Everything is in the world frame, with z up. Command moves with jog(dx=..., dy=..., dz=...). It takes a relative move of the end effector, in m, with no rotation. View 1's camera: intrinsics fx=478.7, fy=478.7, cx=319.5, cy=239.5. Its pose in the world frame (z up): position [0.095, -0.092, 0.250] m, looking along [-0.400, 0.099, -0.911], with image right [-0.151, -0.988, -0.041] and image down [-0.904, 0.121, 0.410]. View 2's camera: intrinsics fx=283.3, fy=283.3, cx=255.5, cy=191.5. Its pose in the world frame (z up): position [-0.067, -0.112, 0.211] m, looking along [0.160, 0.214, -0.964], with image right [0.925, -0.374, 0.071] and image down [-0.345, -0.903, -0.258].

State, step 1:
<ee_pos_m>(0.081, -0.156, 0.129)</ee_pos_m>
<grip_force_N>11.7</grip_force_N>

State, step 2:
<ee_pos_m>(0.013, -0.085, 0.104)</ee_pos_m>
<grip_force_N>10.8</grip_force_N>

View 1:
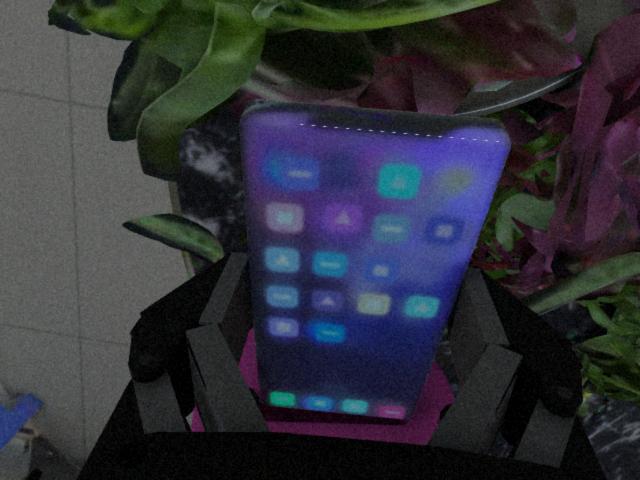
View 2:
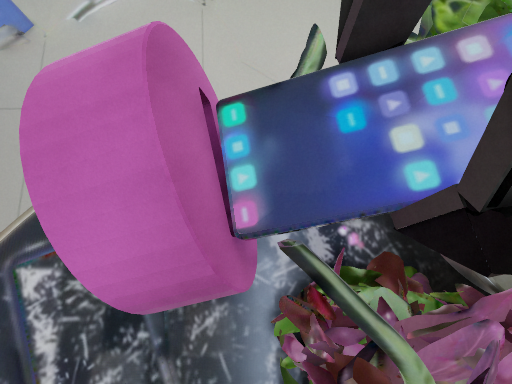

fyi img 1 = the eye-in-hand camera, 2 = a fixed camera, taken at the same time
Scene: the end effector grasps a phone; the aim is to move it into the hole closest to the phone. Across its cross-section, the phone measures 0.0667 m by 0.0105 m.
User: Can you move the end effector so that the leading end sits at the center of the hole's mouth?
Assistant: jog(dx=-0.002, dy=0.005, dz=-0.001)
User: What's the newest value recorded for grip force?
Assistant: 10.8 N
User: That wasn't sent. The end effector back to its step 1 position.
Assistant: jog(dx=0.068, dy=-0.071, dz=0.025)
